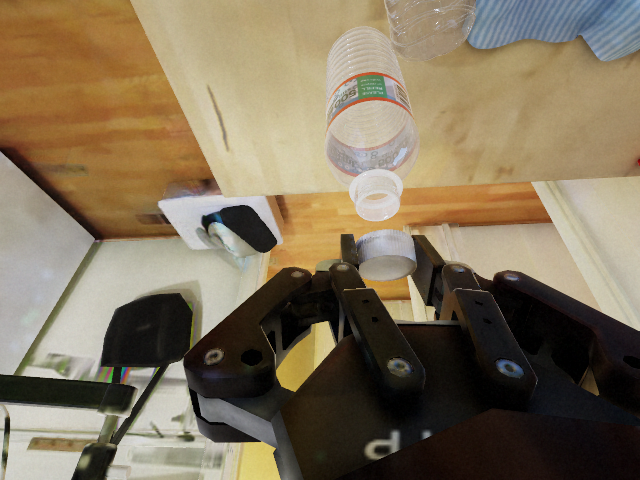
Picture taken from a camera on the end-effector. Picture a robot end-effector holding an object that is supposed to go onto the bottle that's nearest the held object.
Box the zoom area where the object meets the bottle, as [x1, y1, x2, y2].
[330, 180, 450, 300]
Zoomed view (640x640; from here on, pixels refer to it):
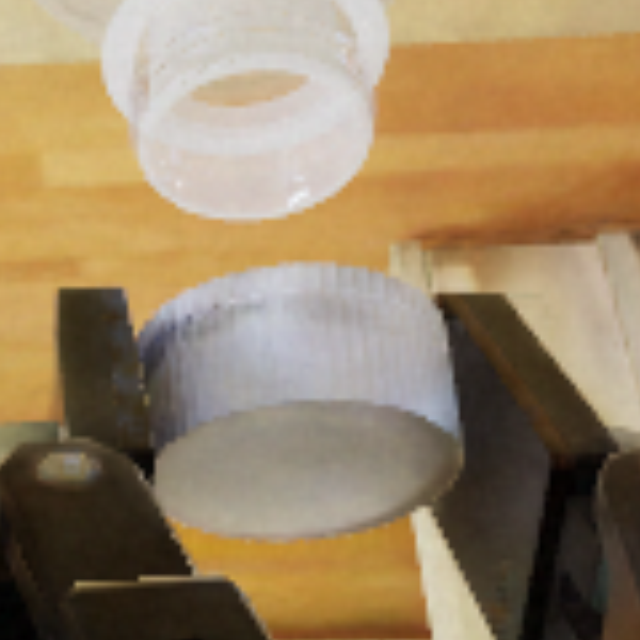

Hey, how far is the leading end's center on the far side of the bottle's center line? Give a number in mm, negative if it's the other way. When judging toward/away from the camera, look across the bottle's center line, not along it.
+0.6

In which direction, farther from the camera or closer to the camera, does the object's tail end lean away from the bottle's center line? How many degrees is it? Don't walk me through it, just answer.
Farther, 5.5°

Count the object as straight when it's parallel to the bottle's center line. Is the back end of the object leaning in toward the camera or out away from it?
away

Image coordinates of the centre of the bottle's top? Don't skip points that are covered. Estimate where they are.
(254, 145)

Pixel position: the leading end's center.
(285, 346)

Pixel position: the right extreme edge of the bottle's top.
(373, 130)

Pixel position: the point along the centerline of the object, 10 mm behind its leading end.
(296, 435)

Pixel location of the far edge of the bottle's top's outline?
(263, 221)

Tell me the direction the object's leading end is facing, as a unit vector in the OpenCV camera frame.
[0.01, -0.84, 0.54]

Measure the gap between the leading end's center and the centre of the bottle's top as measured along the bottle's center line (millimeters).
26.9 mm

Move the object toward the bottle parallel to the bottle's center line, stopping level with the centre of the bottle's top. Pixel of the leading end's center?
(263, 148)
